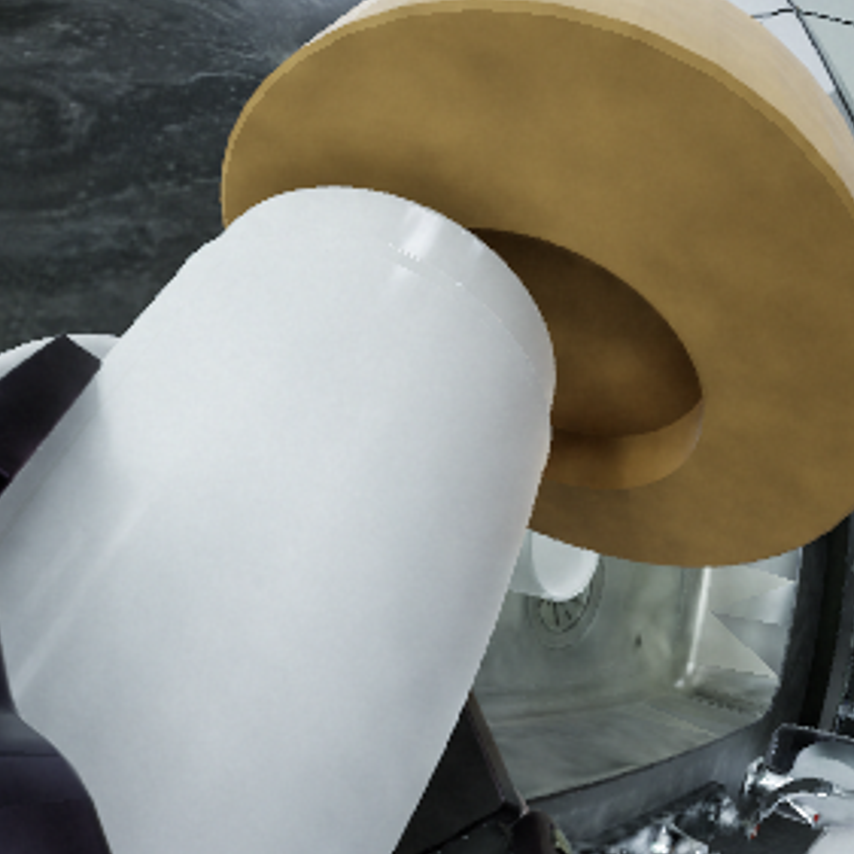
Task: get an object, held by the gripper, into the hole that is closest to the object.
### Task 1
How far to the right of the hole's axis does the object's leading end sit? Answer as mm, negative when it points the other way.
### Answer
-28.0
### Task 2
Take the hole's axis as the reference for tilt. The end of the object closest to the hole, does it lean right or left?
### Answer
It leans left.
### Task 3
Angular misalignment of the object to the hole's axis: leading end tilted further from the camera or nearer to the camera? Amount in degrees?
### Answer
10 degrees further
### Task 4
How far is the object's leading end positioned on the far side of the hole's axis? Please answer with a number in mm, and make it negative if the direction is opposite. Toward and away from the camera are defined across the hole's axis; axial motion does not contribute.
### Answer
0.3
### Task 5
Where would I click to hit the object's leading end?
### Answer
(375, 342)
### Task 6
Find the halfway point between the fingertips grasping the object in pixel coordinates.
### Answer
(243, 534)
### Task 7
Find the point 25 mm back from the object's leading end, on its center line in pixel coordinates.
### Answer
(321, 445)
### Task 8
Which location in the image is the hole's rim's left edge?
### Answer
(366, 289)
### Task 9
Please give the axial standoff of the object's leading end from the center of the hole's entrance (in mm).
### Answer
9.4
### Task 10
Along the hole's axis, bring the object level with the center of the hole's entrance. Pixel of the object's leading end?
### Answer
(398, 308)
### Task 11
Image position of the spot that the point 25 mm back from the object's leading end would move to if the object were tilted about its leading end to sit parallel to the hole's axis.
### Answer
(305, 449)
